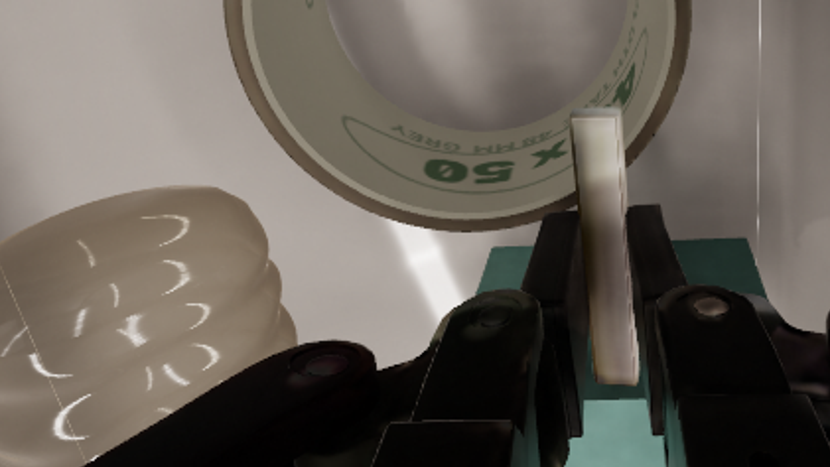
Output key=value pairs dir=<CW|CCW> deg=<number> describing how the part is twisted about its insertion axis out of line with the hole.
dir=CW deg=7

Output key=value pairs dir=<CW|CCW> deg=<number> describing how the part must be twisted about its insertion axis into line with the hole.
dir=CCW deg=7

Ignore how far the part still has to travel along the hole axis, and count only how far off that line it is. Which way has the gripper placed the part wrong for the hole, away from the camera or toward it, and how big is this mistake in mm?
Toward the camera, 6.1 mm.

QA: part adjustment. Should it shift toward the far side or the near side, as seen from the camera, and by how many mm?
Far side, 6.1 mm

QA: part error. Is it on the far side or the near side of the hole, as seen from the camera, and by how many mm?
Near side, 6.1 mm

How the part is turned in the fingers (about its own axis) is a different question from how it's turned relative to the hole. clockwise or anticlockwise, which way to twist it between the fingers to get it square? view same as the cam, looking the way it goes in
anticlockwise

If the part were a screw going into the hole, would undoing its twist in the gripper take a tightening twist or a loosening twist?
It would take a loosening twist of 8 degrees.
